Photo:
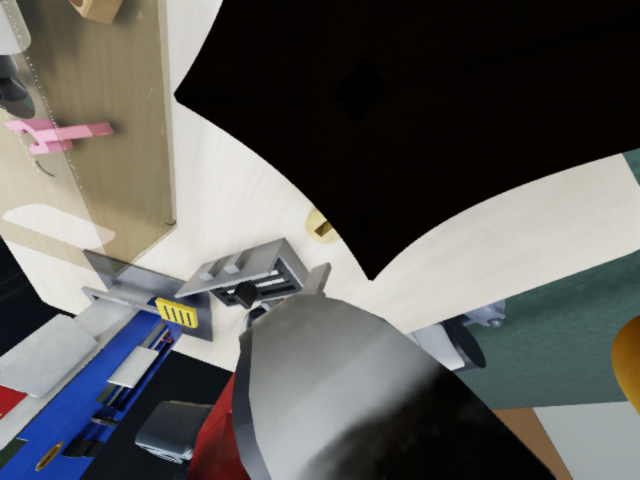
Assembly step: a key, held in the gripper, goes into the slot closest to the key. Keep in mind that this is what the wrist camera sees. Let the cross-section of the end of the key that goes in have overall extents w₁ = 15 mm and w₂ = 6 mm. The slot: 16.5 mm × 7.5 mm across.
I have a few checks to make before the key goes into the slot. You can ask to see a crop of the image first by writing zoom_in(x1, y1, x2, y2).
zoom_in(270, 210, 380, 320)
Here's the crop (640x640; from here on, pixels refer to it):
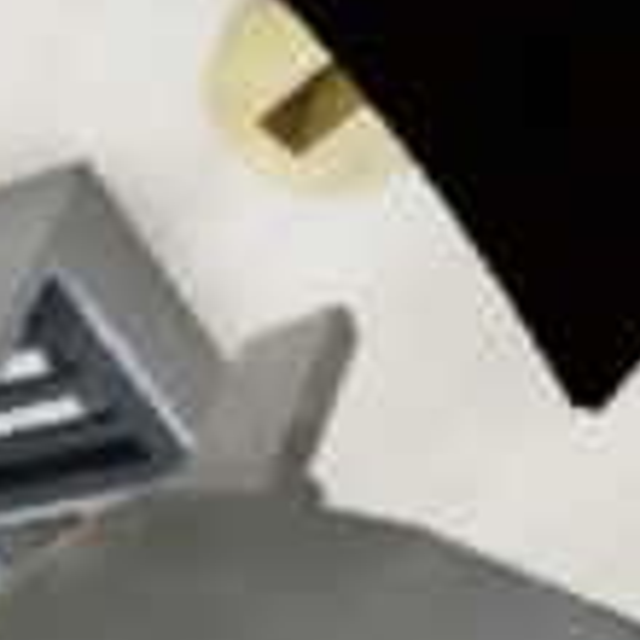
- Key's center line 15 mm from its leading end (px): [256, 440]

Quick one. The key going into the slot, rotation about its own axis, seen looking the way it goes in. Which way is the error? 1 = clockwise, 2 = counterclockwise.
1

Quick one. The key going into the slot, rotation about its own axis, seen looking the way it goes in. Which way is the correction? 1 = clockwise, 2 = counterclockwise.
2

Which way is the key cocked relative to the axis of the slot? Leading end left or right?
Right

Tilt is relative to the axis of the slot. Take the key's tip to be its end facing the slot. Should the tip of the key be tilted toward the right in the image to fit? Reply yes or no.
no
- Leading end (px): [309, 318]
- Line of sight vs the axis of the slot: 35°
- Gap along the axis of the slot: 37.9 mm
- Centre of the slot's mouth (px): [320, 104]

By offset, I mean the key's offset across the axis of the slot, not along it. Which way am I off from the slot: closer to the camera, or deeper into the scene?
Closer to the camera.

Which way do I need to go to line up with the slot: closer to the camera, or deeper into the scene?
Deeper into the scene.
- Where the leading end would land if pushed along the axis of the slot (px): [347, 98]
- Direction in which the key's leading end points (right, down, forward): [0.31, -0.59, 0.75]
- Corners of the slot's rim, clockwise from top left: [254, 122], [345, 45], [389, 85], [297, 158]
